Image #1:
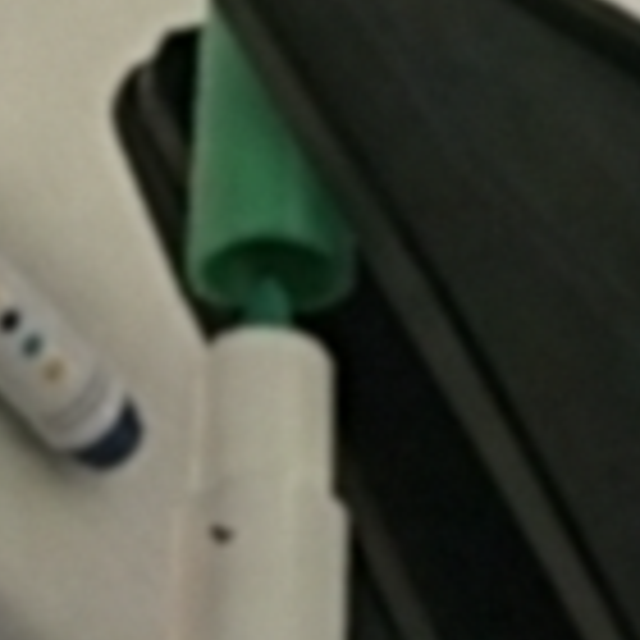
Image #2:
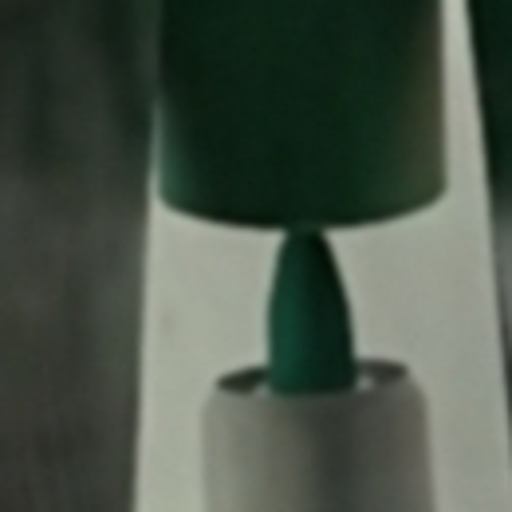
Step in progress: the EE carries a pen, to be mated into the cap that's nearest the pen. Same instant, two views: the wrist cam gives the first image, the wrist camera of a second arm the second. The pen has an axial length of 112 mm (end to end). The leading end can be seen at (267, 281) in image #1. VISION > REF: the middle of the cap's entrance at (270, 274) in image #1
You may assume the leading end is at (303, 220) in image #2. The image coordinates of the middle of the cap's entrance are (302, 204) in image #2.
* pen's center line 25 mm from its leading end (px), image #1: (258, 594)
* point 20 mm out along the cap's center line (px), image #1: (259, 513)
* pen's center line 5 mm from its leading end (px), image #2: (310, 348)
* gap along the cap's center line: 0.7 mm
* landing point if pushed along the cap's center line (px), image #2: (303, 203)
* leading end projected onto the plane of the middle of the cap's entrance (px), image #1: (267, 273)

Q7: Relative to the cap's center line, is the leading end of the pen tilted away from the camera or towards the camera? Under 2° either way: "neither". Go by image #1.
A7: towards

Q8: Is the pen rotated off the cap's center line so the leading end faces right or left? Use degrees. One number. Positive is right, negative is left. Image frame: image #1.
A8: -0.8

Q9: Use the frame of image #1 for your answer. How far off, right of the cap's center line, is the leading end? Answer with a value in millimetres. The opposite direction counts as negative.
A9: -0.2
